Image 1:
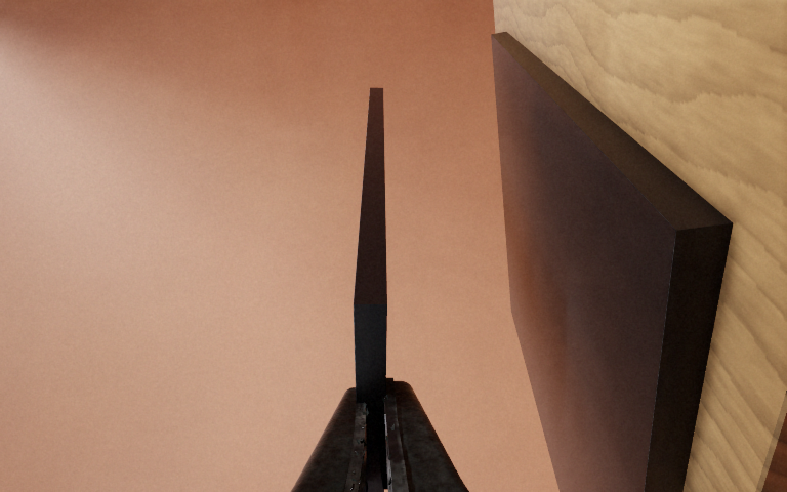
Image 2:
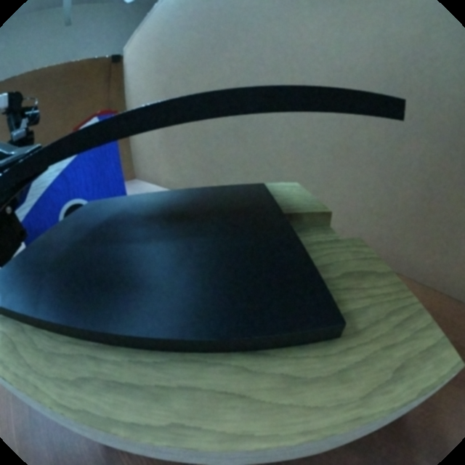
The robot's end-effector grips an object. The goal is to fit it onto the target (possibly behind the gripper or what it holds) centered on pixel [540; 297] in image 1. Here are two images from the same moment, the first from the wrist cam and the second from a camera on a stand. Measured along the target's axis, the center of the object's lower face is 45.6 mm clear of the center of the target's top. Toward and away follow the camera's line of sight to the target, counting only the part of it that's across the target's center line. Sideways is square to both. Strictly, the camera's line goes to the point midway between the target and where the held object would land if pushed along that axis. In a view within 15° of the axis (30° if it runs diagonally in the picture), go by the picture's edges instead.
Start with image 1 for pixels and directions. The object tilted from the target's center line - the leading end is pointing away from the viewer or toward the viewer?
away

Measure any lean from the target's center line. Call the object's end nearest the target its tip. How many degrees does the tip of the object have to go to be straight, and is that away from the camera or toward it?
10°, toward the camera

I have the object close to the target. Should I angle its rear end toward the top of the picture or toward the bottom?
Bottom

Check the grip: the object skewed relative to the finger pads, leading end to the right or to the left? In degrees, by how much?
right, 90 degrees

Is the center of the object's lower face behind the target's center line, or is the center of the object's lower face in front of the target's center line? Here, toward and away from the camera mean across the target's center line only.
behind

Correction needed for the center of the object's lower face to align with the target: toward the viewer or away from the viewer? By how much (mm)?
toward, 22.6 mm

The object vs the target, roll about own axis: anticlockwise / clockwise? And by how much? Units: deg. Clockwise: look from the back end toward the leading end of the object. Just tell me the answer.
clockwise, 1 degree
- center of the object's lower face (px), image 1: [382, 318]
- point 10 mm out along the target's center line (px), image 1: [501, 301]
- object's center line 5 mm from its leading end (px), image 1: [366, 318]
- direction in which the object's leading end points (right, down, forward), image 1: [1.00, 0.01, 0.03]
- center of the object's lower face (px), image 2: [164, 112]
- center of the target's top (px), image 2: [133, 225]
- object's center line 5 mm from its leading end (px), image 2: [162, 102]
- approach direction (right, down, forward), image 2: [0.06, 0.89, 0.45]
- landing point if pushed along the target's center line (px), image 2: [177, 210]
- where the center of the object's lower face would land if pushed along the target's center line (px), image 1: [529, 301]

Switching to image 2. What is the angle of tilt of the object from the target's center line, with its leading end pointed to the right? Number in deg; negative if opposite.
+7

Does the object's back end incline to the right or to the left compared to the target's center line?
left

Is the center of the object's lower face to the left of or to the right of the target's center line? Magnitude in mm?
right, 21.5 mm
